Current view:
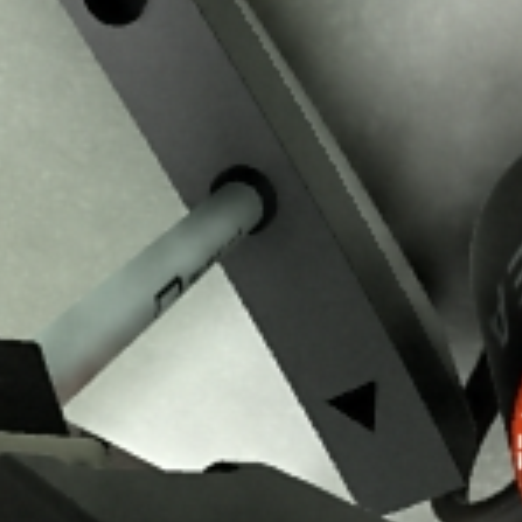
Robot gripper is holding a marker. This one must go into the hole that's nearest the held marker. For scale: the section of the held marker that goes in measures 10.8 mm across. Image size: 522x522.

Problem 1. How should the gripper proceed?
Tilt the marker's back end 3 deg right, pivoting on its leading end. Then slide it straight in.

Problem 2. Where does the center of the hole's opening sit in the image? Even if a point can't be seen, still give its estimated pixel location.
x=242, y=200

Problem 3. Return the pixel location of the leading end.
x=239, y=204

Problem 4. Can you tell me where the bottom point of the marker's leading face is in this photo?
x=238, y=228

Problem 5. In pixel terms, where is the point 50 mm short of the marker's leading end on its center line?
x=147, y=286

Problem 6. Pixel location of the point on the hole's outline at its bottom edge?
x=240, y=234

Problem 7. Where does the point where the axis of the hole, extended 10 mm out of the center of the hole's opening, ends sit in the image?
x=230, y=213

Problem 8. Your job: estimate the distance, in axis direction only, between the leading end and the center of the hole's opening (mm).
4.5 mm

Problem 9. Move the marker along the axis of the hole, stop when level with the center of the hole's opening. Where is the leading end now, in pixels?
x=245, y=199

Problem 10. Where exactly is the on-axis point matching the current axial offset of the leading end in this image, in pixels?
x=237, y=206

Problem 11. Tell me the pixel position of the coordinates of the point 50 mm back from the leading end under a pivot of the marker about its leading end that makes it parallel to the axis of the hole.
x=160, y=283

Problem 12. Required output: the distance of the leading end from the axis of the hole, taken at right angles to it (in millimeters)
0.7 mm
